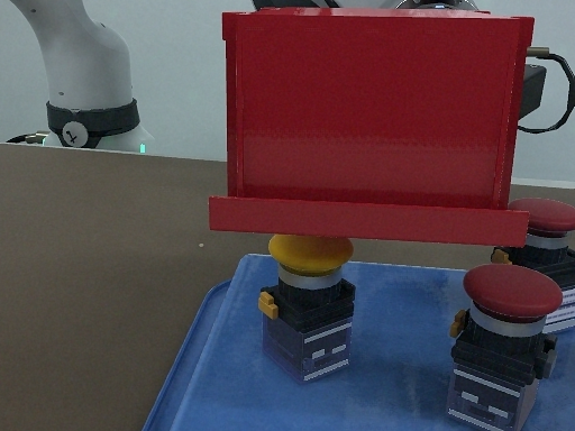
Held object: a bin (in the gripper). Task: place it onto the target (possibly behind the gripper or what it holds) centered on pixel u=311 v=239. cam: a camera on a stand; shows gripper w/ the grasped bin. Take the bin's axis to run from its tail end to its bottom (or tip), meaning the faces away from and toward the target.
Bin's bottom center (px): [364, 183]
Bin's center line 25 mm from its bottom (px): [367, 130]
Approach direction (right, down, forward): [-0.03, 0.93, 0.37]
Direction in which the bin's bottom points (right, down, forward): [-0.01, 0.95, 0.33]
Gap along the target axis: 26.6 mm
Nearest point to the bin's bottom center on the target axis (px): [314, 185]

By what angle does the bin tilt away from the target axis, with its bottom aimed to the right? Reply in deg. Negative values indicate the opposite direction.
1.3

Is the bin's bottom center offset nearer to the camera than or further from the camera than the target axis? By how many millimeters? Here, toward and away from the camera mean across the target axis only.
6.8 mm further

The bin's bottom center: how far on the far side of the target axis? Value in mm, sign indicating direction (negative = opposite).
6.8

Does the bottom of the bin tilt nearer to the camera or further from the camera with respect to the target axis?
Nearer

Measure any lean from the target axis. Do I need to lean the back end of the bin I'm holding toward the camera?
Yes.
